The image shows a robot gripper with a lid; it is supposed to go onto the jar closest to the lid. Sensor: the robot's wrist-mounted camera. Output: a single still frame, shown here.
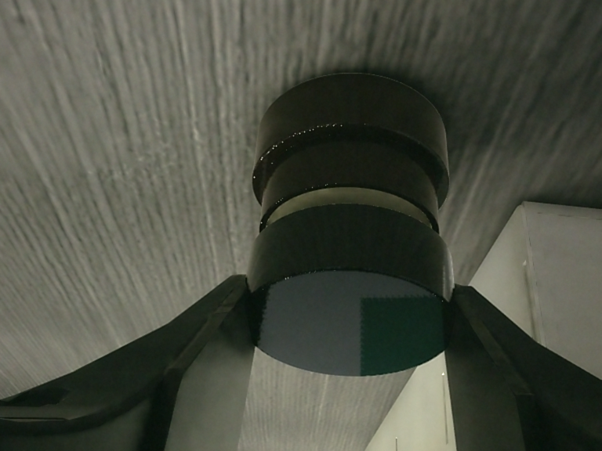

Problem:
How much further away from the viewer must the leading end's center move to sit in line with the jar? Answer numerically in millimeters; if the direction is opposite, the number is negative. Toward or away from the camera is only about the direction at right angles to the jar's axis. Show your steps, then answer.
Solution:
Leading end at (349, 267), jar at (348, 238)
Gap along the axis ≈ 5.3 mm
Pushed straight on, it lands at (349, 247)
Its miss has a component of 9.7 px away from the viewer
Scale that way ≈ 2.39 px/mm
Offset = 9.7 / 2.39 = 4.1 mm
So: -4.1
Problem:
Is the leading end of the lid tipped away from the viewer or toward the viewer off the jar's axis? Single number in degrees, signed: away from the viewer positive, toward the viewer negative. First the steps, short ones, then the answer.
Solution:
If it were straight, the lid would be seen about 60° from end-on
It's seen about 55° from end-on
Its tail end leans 60 - 55 = 5° toward the viewer, so its leading end points away from the viewer
So: 5
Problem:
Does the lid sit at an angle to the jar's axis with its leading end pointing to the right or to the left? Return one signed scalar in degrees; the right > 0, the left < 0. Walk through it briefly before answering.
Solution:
Leading end at (349, 267)
10 mm back along its center line: (348, 306)
If it were straight, that would be at (348, 308)
The difference has a component of 0.2 px to the left
At about 4.68 px/mm, that's 0.2 / 4.68 = 0.0 mm
Its tail end leans asin(0.0 / 10) = 0° that way
So: 0
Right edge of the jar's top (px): (439, 240)
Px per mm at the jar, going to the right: 4.5
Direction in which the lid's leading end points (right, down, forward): [0.07, -0.78, 0.62]
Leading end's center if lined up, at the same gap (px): (347, 258)
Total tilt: 4°
